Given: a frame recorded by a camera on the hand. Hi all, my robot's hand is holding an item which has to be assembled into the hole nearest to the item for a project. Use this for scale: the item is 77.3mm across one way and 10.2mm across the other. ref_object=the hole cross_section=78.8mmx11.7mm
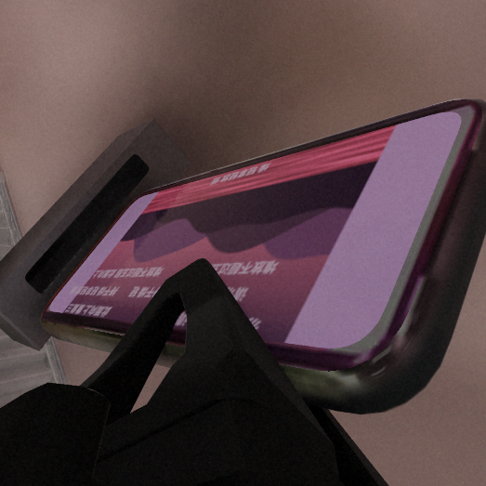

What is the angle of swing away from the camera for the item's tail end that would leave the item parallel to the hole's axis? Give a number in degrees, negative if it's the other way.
-1.1
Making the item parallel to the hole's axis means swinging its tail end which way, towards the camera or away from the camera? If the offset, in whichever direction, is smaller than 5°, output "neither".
neither
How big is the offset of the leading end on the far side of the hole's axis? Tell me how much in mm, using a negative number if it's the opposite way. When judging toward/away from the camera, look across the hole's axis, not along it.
-1
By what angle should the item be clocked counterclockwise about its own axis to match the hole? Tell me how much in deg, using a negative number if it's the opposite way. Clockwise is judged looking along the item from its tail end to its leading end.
-0.3
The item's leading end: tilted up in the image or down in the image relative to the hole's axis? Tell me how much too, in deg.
down, 0.9°
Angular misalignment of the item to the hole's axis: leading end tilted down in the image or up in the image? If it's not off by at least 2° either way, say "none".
none
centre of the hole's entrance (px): (92, 218)
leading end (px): (95, 258)
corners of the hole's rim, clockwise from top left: (135, 151), (150, 169), (42, 296), (22, 277)
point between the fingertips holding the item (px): (202, 287)
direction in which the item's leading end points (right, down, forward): [-0.51, 0.21, 0.84]
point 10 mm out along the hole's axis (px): (101, 216)
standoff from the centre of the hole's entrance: 1 mm
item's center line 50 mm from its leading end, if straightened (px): (150, 256)
